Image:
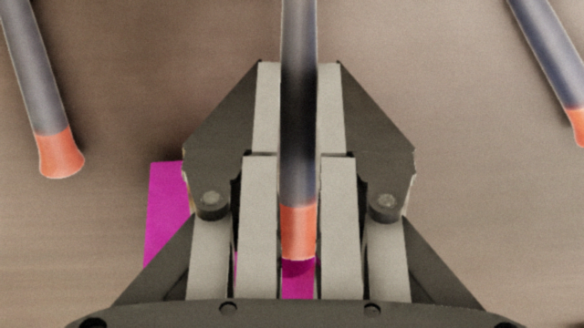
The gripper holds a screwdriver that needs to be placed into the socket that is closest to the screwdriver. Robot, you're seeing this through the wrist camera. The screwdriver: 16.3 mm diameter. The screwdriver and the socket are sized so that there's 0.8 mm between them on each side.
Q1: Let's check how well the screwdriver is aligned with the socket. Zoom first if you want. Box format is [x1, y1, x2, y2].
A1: [180, 80, 420, 320]
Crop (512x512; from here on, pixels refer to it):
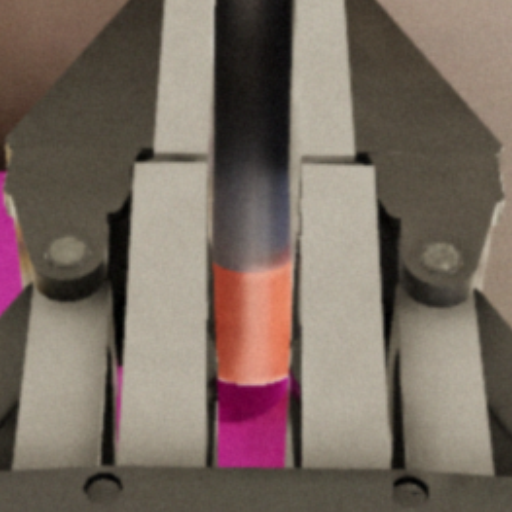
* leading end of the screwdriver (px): (249, 356)
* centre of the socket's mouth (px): (227, 377)
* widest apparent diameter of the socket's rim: 122 px
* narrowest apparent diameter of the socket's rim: 88 px
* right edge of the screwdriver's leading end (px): (305, 357)
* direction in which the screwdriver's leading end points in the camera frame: [-0.01, 0.90, 0.43]
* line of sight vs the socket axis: 44 degrees
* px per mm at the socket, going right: 6.7
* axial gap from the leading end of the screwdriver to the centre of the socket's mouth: 3.9 mm
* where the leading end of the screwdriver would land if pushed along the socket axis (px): (249, 375)
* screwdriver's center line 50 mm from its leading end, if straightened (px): (257, 76)
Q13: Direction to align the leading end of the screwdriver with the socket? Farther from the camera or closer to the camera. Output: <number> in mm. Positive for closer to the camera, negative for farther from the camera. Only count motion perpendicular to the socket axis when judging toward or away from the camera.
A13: +0.5
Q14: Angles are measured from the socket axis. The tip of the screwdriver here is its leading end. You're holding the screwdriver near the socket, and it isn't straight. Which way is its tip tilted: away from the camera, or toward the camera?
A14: toward
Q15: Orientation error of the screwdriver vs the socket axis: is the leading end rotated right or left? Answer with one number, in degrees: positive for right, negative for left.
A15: +1
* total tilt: 13 degrees
